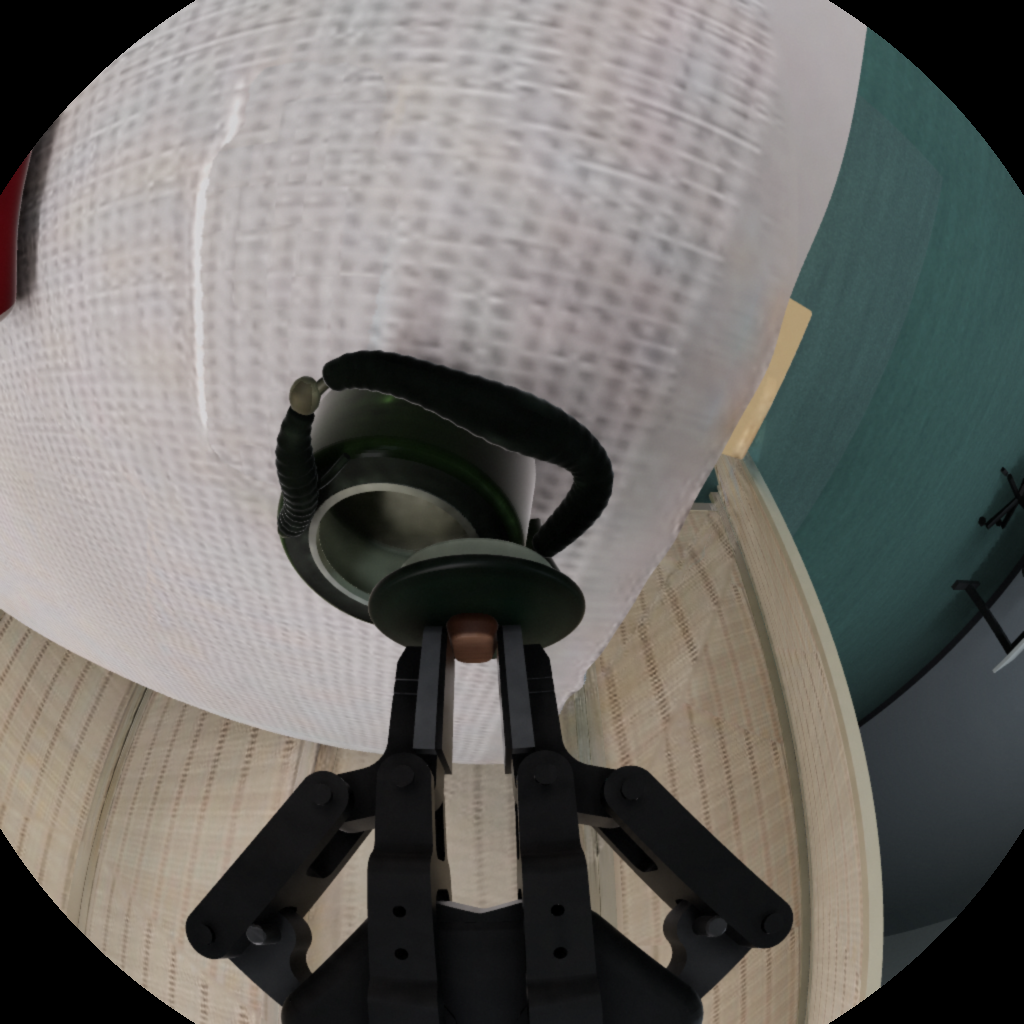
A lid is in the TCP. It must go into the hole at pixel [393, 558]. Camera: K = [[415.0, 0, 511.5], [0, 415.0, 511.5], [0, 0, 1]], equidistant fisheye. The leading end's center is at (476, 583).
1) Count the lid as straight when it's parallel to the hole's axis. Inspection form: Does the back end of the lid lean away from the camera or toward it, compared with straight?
The back end leans 11° away from the camera.
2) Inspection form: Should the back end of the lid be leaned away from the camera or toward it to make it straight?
The back end should be leaned 11° toward the camera.
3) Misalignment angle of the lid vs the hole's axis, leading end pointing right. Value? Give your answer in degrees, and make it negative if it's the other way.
-4
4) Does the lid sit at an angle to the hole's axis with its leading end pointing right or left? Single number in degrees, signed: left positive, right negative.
4
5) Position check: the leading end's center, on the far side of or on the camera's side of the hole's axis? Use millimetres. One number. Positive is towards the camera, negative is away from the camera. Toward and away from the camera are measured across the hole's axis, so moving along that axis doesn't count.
6.8
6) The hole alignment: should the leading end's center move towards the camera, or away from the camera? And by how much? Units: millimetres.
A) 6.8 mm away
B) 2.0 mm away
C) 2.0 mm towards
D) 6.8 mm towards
A
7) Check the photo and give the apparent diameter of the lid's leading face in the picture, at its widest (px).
157
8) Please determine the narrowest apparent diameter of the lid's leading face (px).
82
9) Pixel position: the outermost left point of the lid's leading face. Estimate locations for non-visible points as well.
(397, 575)
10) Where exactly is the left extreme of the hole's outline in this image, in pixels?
(315, 545)
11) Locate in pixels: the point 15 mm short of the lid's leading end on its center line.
(477, 628)
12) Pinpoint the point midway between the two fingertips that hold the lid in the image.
(474, 663)
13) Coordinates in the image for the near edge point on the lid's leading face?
(492, 536)
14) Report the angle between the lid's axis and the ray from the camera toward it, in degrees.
59
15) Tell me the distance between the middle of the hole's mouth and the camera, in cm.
13.8 cm
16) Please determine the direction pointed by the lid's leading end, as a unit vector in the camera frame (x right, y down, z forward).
[-0.05, -0.76, 0.65]
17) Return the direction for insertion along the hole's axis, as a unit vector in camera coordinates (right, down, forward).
[-0.03, -0.62, 0.78]
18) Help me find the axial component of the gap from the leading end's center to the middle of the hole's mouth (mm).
11.5
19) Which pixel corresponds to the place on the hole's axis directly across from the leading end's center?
(387, 584)
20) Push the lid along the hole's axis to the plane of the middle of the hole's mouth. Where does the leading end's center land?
(477, 556)
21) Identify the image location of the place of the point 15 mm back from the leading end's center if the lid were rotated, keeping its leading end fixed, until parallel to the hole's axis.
(475, 623)
